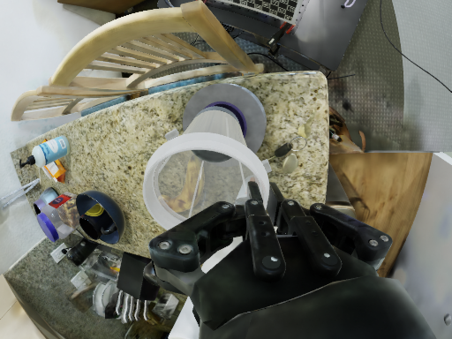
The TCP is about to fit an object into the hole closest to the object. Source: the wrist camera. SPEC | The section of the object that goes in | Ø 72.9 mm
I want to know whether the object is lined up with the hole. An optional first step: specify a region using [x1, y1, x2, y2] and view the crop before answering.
[80, 10, 310, 240]
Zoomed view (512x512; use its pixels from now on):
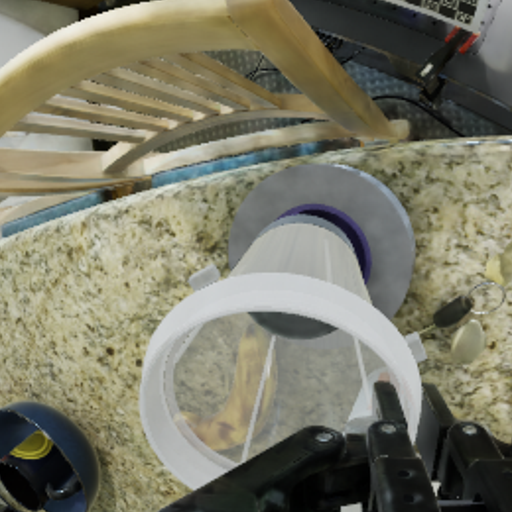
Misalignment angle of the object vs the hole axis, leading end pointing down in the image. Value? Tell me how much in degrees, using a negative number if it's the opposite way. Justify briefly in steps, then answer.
Leading end at [302, 266]
50 mm back along its center line: [297, 298]
If it were straight, that would be at [274, 286]
The difference has a component of 11.9 px down in the image
At about 1.74 px/mm, that's 11.9 / 1.74 = 6.8 mm
Its rear end leans asin(6.8 / 50) = 8° that way, so its leading end points up in the image
Answer: -8
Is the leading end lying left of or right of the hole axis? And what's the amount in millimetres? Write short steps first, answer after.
Leading end at [302, 266], hole at [314, 260]
Gap along the axis ≈ 35.8 mm
Pushed straight in, it lands at [317, 255]
Its miss has a component of 2.9 px right
Scale that way ≈ 1.33 px/mm
Offset = 2.9 / 1.33 = 2.2 mm
Answer: 2.2 mm right
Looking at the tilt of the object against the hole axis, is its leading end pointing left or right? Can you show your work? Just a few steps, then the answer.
Leading end at [302, 266]
50 mm back along its center line: [297, 298]
If it were straight, that would be at [274, 286]
The difference has a component of 20.9 px right
At about 1.72 px/mm, that's 20.9 / 1.72 = 12.2 mm
Its rear end leans asin(12.2 / 50) = 14° that way, so its leading end points left
Answer: Left
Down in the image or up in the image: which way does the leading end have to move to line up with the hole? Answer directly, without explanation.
Down
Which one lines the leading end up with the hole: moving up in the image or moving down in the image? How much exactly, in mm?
3.5 mm down
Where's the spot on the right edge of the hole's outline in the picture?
[365, 263]
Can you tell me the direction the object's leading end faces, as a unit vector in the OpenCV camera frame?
[0.01, -0.53, 0.85]
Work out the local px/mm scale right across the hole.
1.3
